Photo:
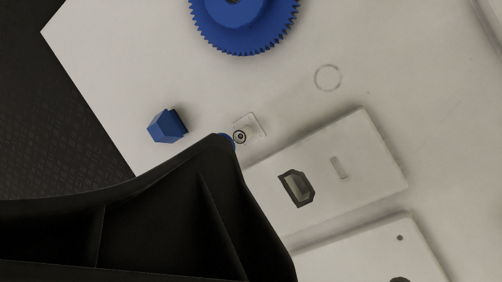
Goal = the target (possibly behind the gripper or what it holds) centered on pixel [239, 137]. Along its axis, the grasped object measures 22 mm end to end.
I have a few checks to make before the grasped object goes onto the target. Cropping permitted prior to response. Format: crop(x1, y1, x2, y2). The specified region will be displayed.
crop(180, 100, 280, 200)
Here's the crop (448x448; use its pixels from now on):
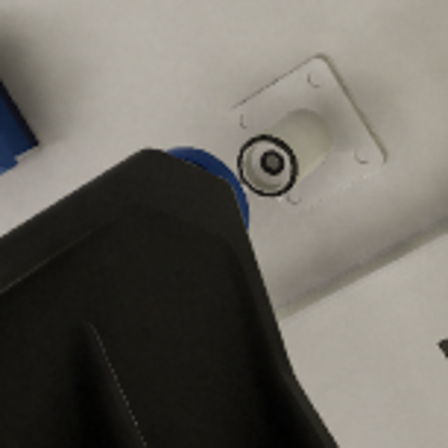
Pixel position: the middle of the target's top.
(266, 167)
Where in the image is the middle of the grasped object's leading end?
(195, 205)
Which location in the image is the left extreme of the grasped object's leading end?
(140, 197)
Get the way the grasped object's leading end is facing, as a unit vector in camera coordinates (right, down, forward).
[0.40, -0.31, 0.86]
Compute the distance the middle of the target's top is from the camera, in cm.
17.9 cm
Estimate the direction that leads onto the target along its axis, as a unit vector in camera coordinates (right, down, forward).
[0.32, -0.28, 0.90]
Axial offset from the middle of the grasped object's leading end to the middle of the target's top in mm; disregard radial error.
21 mm
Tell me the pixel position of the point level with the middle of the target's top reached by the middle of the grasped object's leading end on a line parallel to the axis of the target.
(259, 157)
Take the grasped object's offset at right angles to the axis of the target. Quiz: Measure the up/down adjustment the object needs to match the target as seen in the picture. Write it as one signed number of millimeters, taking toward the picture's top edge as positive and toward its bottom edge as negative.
-1 mm
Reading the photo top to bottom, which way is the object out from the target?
Toward the top
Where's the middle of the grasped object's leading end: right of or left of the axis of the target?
left
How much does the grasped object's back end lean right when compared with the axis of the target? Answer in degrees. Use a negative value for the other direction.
-5
